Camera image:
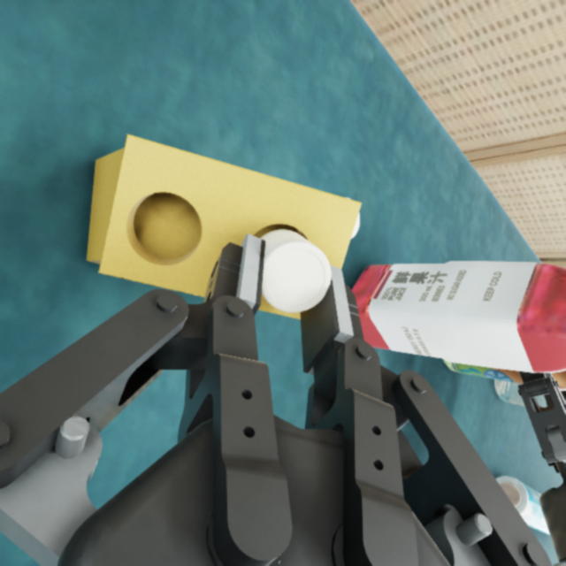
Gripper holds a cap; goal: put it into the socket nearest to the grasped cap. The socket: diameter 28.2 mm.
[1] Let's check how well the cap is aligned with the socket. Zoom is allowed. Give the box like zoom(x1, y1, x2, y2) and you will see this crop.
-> zoom(230, 190, 360, 320)
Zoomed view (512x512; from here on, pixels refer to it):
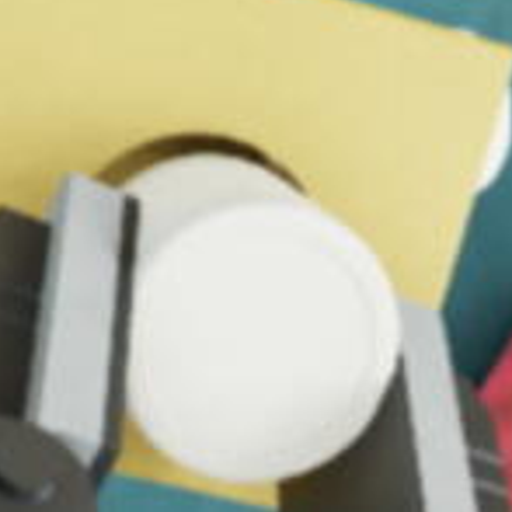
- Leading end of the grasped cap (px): [202, 280]
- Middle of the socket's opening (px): [193, 270]
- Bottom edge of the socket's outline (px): [193, 404]
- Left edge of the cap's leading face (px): [76, 284]
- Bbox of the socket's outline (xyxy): [56, 133, 327, 404]
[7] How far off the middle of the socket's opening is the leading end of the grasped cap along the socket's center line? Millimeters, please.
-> Hard to tell from nearly end-on: about 0 to 15 mm. A look from the side would settle it.
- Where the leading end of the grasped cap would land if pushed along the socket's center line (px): [193, 269]
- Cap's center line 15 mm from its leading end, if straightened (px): [225, 308]
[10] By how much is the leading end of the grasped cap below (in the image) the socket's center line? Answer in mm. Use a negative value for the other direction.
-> -0.1
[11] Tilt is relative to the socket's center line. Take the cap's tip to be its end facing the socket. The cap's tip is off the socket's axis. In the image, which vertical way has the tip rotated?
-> Up
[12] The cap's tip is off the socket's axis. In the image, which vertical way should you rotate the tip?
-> Down
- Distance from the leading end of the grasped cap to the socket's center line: 0.1 mm
